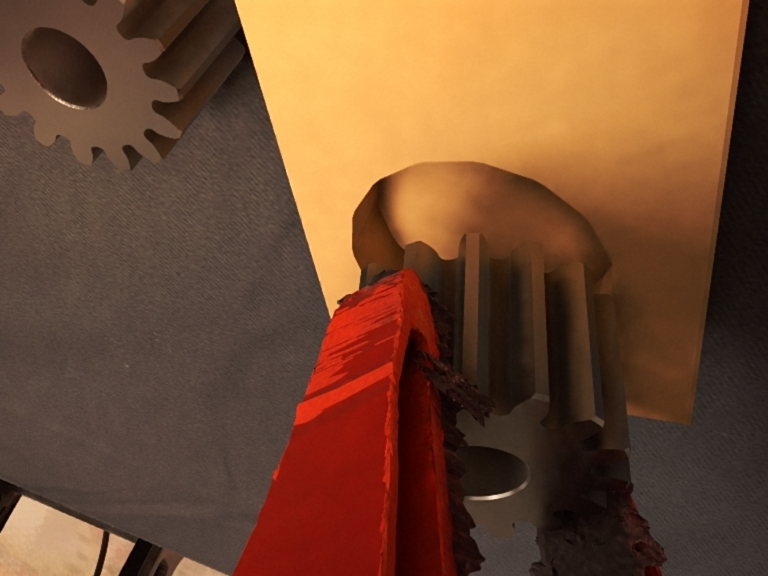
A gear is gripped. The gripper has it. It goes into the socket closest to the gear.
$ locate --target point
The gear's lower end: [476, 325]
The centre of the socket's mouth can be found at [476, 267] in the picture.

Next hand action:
Swing the gear's rear end 14° to the left, pivoting on its leading end. Move the gear 3.0 mm to the left. Then slide it straight in.

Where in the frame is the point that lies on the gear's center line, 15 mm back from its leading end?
[474, 407]

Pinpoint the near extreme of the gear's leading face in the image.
[510, 233]

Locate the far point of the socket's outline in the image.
[449, 344]

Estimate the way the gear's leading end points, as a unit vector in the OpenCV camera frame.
[0.08, -0.77, 0.63]

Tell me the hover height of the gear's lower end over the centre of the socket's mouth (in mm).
11.3

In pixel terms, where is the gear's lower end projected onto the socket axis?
[457, 317]

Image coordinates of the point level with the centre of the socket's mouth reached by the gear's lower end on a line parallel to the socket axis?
[494, 274]

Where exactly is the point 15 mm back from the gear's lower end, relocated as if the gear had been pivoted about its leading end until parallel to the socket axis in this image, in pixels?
[449, 401]
